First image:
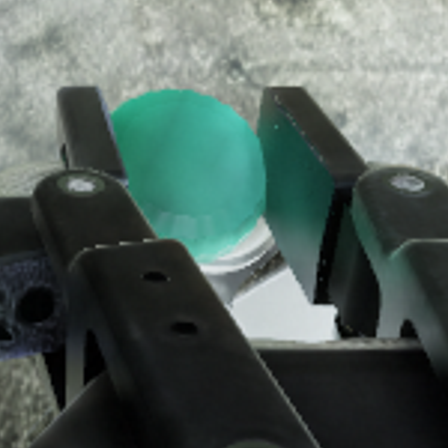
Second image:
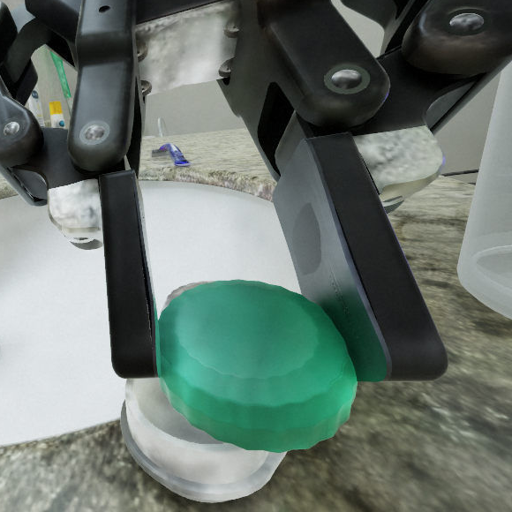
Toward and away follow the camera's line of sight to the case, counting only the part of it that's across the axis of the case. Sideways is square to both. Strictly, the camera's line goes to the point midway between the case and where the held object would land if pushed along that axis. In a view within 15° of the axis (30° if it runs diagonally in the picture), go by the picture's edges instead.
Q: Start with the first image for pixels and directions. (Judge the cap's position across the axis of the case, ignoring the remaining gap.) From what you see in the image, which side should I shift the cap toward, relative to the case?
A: The right
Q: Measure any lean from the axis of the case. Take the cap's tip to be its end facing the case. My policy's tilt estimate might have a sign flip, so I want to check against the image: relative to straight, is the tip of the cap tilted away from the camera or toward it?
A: The tip is tilted toward the camera.
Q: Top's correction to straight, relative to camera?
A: 13° toward the camera.
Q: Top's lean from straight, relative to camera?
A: 13° away from the camera.
